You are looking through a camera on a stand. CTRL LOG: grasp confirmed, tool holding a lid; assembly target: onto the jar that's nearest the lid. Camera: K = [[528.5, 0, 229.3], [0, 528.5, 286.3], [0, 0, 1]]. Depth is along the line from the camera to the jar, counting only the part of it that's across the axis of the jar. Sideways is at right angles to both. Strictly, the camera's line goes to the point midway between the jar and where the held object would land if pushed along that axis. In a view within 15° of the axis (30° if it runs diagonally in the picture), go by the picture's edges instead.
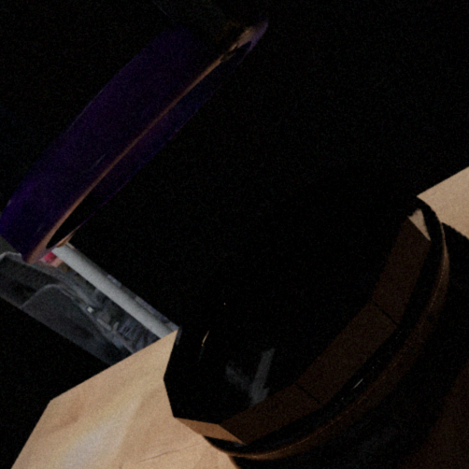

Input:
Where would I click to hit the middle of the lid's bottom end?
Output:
(148, 148)

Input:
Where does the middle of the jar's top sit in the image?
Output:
(268, 283)

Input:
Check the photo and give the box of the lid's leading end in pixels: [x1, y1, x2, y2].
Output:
[27, 21, 269, 265]

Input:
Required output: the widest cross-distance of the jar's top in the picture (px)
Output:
327

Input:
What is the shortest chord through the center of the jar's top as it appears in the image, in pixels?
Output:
136

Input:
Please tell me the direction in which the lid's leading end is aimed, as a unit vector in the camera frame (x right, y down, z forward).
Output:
[0.69, 0.69, 0.22]

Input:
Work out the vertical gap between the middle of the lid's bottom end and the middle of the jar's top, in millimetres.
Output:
31.1

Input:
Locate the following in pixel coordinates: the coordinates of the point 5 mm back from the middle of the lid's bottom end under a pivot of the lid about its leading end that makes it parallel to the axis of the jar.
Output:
(129, 131)

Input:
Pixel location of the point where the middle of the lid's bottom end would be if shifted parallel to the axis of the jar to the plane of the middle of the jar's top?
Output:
(253, 244)

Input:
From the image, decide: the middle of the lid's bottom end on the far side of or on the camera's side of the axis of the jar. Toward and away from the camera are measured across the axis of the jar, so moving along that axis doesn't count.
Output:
far side

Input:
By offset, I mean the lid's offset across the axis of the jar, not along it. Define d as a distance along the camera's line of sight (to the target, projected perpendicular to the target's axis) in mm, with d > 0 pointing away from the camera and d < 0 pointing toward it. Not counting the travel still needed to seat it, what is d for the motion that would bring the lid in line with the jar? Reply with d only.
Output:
-20.7

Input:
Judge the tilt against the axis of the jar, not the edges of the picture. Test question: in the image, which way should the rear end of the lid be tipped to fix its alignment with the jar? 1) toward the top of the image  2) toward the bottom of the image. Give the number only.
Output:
2

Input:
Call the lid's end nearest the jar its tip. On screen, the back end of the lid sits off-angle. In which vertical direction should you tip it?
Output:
Down

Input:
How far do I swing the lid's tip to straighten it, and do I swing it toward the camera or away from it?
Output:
9°, away from the camera

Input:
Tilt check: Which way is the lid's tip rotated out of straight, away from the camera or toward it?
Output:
The tip is rotated 9° toward the camera.

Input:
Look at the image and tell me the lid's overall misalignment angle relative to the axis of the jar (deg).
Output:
10
